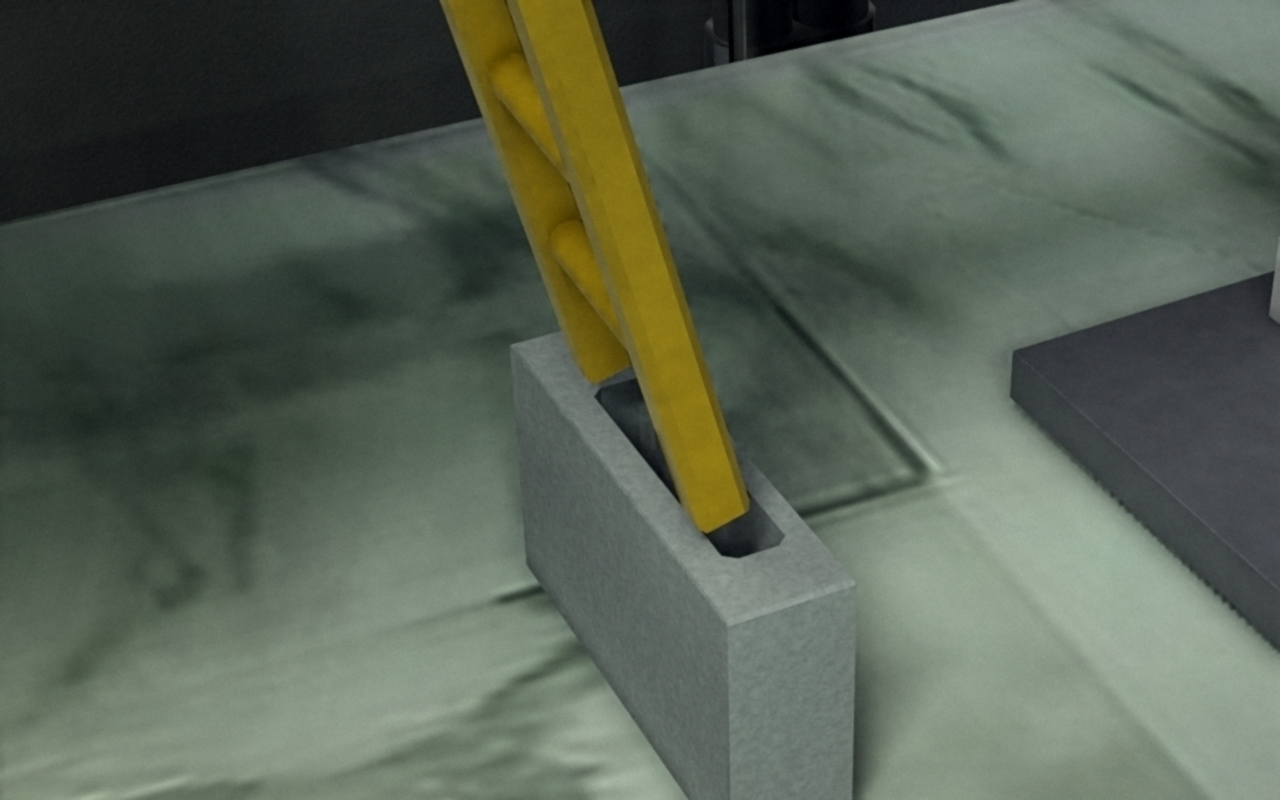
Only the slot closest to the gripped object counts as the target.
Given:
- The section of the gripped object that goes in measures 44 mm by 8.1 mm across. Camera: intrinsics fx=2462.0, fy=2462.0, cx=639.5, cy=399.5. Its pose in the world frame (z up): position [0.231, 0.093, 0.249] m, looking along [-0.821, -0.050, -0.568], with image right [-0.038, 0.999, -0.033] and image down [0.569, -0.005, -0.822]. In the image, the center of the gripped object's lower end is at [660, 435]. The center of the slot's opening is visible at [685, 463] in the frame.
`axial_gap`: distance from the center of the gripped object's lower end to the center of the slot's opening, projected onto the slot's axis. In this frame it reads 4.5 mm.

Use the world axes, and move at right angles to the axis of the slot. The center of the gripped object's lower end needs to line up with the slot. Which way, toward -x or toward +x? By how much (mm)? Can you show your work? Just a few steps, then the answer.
Move to the right ≈ 3.5 mm, along [-0.04, 1.00, 0.00]
Move further from the camera ≈ -0.7 mm, along [-1.00, -0.04, 0.00]
x: 3.5 × -0.04 + -0.7 × -1.0 = 0.6 mm
Final answer: +x, 0.6 mm

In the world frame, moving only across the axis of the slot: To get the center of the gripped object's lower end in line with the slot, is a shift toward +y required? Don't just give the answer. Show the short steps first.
Move to the right ≈ 3.5 mm, along [-0.04, 1.00, 0.00]
Move further from the camera ≈ -0.7 mm, along [-1.00, -0.04, 0.00]
y: 3.5 × 1.0 + -0.7 × -0.04 = 3.5 mm
Final answer: yes

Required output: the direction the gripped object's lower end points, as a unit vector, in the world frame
[-0.18, 0.20, -0.96]

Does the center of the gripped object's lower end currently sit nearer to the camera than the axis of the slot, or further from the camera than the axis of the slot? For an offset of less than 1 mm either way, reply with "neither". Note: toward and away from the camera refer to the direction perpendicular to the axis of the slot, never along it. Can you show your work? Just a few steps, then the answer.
Lower end at [660, 435], slot at [685, 463]
Gap along the axis ≈ 4.5 mm
Pushed straight in, it lands at [661, 461]
Its miss has a component of 2.8 px further from the camera
Scale that way ≈ 4.15 px/mm
Offset = 2.8 / 4.15 = 0.7 mm
Final answer: neither

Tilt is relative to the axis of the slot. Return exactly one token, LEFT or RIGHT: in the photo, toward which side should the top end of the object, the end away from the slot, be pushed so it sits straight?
RIGHT

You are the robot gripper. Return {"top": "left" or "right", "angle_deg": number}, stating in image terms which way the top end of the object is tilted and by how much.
{"top": "left", "angle_deg": 12}

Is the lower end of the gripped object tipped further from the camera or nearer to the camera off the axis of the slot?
further

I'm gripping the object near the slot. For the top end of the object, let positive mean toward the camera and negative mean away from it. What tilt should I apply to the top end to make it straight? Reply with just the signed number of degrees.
-10

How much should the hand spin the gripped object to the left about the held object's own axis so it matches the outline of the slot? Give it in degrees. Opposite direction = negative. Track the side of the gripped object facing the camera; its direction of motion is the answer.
0

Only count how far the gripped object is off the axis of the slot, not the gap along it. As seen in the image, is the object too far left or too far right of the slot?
Too far left

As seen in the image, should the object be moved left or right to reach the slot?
Right
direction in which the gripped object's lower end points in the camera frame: [0.24, 0.69, 0.69]
